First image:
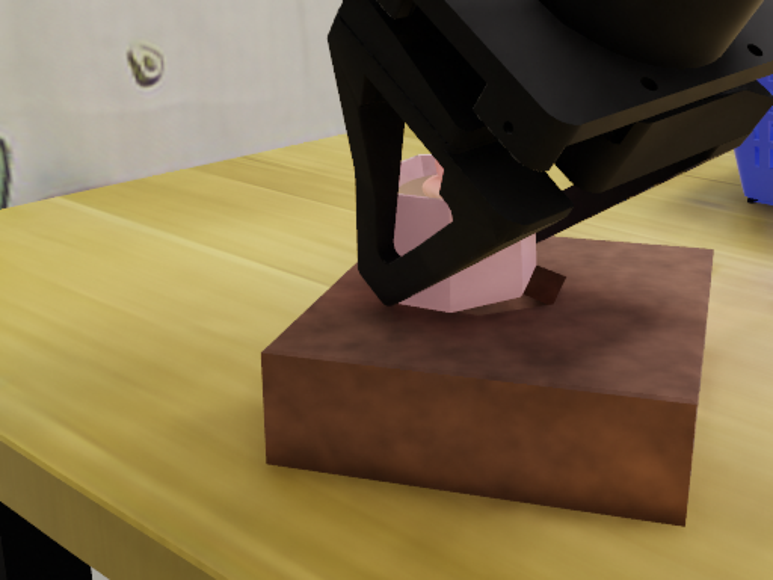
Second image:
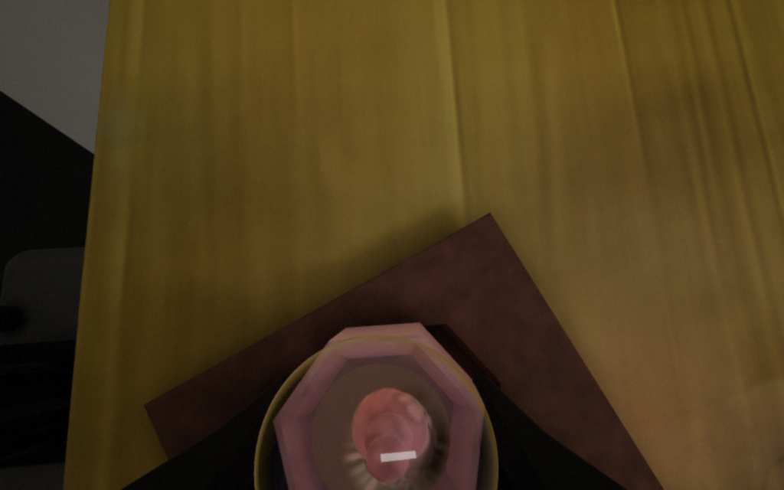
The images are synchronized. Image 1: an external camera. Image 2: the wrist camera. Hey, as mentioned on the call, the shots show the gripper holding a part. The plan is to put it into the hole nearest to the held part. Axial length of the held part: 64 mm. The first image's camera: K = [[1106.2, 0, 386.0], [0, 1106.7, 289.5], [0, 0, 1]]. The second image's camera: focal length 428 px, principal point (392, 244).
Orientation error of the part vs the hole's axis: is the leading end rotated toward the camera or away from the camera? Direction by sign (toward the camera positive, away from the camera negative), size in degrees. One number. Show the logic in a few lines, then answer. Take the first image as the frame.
If it were straight, the part would be seen about 71° from end-on
It's seen about 67° from end-on
Its rear end leans 71 - 67 = 4° toward the camera, so its leading end points away from the camera
So: -4
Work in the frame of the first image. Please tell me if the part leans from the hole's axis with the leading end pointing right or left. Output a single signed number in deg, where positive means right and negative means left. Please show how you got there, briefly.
Leading end at (452, 278)
10 mm back along its center line: (451, 245)
If it were straight, that would be at (453, 244)
The difference has a component of 1.9 px left
At about 3.54 px/mm, that's 1.9 / 3.54 = 0.5 mm
Its rear end leans asin(0.5 / 10) = 3° that way, so its leading end points right
So: 3
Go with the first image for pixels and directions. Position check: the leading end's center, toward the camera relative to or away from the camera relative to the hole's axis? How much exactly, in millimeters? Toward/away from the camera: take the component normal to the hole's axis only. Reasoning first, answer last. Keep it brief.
Leading end at (452, 278), hole at (476, 282)
Gap along the axis ≈ 2.5 mm
Pushed straight in, it lands at (452, 286)
Its miss has a component of 4.6 px toward the camera
Scale that way ≈ 1.16 px/mm
Offset = 4.6 / 1.16 = 4.0 mm
So: Toward, 4.0 mm
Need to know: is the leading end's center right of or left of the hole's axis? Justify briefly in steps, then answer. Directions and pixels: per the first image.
Leading end at (452, 278), hole at (476, 282)
Gap along the axis ≈ 2.5 mm
Pushed straight in, it lands at (452, 286)
Its miss has a component of 24.1 px left
Scale that way ≈ 3.47 px/mm
Offset = 24.1 / 3.47 = 6.9 mm
So: Left
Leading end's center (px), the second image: (388, 405)
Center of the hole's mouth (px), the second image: (414, 412)
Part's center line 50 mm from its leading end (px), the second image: (380, 453)
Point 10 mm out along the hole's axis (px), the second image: (418, 418)
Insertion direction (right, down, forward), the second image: [-0.07, 0.21, 0.98]
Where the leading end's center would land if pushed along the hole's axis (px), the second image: (387, 403)
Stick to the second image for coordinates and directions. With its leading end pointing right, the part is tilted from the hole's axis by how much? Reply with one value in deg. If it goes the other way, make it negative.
5
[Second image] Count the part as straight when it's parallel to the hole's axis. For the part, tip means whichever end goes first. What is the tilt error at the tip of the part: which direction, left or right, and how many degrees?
Right, 5°
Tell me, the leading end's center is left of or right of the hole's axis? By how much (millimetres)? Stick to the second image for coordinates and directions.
Left, 7.7 mm
